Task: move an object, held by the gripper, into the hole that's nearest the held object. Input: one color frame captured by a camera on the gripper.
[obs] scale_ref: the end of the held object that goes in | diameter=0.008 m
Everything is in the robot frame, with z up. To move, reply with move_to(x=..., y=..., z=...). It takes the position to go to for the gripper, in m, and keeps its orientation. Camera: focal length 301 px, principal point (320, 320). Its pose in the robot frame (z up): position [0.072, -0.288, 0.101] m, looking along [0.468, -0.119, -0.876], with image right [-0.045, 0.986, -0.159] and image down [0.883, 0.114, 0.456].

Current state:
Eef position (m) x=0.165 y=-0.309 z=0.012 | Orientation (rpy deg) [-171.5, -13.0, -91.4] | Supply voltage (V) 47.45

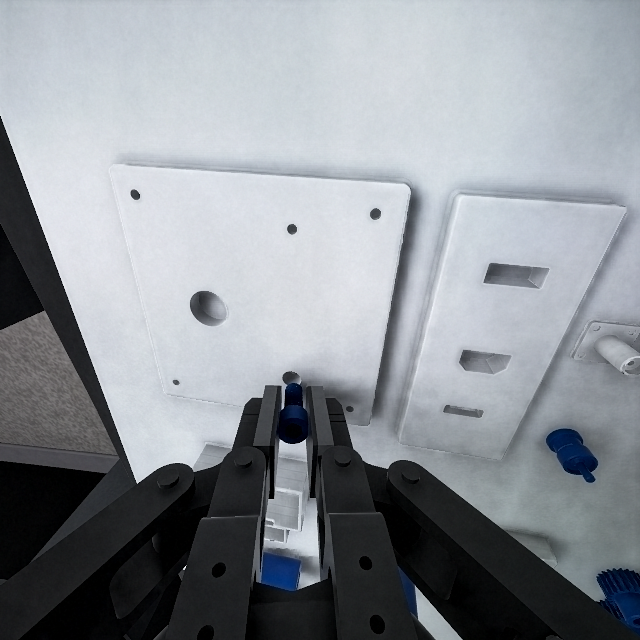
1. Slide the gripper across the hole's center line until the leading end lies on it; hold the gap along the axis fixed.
move_to(x=0.163, y=-0.311, z=0.012)
